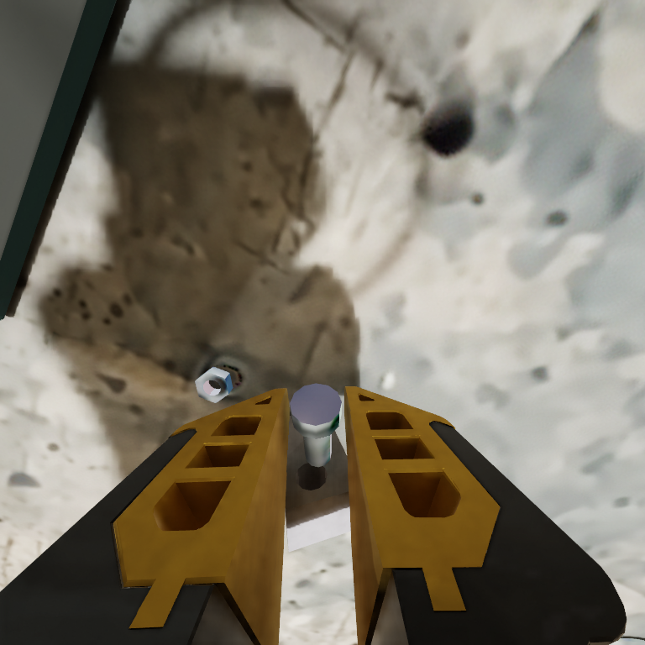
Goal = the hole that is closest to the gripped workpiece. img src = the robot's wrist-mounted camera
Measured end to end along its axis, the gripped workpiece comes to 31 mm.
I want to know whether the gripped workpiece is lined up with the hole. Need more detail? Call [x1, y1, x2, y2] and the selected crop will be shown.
[200, 380, 390, 570]
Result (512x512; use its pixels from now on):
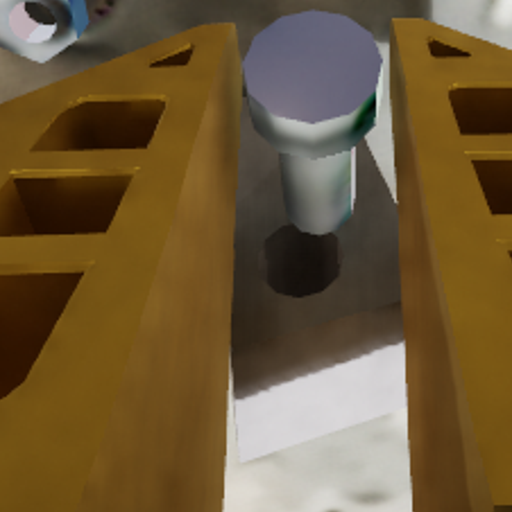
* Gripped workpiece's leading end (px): (319, 198)
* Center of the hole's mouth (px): (300, 257)
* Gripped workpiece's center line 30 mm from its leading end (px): (313, 66)
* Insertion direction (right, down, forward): [0.02, 0.97, 0.26]
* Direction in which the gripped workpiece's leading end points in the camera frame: [0.02, 0.85, 0.52]
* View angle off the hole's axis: 42°
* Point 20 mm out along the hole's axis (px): (295, 142)
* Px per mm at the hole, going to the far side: 6.0
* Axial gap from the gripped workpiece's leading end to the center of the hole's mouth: 5 mm
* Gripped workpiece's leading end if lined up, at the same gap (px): (299, 229)
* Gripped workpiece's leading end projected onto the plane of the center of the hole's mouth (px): (319, 224)

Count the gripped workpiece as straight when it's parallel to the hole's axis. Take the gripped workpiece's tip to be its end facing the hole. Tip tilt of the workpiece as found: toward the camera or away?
As found, the tip is tilted 16° away from the camera.

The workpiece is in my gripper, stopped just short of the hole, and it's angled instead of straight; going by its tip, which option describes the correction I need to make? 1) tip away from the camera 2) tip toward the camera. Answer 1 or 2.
2

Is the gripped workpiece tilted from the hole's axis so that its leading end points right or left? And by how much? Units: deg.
Right, 1°

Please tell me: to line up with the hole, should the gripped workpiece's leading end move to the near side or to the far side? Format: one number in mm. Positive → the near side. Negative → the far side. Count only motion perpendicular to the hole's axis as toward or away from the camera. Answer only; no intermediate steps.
6
